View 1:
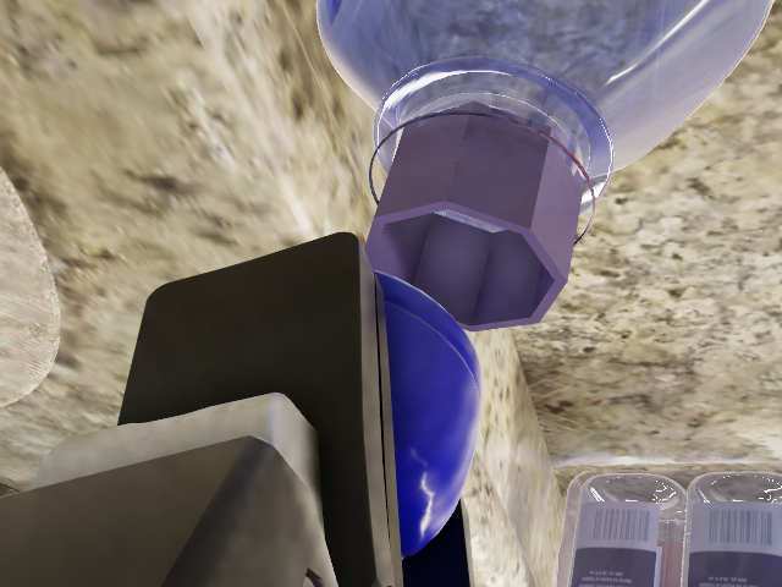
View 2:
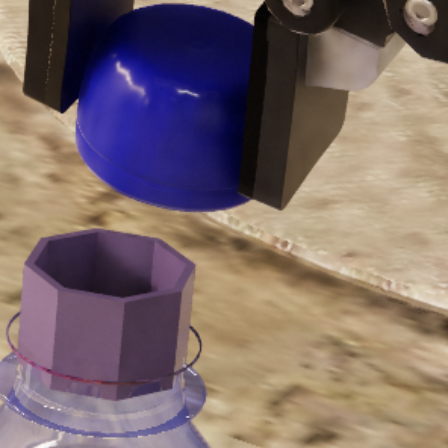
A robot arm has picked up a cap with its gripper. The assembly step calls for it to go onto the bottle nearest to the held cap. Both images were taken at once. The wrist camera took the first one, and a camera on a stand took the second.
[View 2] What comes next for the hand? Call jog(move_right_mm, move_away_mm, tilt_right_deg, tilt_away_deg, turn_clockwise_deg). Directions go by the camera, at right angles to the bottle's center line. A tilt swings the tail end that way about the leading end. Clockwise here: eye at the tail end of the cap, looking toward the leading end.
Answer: jog(-8.1, -5.8, -6, 9, 0)
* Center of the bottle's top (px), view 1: (459, 272)
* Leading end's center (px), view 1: (350, 354)
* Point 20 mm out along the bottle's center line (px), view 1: (424, 411)
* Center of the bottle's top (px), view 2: (110, 264)
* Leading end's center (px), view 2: (173, 159)
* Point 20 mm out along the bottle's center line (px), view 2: (121, 144)
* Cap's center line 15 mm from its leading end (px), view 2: (191, 75)
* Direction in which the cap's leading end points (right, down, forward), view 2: [-0.17, 0.82, 0.54]
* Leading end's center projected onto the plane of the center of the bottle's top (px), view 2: (164, 253)
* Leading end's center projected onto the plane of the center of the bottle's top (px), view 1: (384, 248)
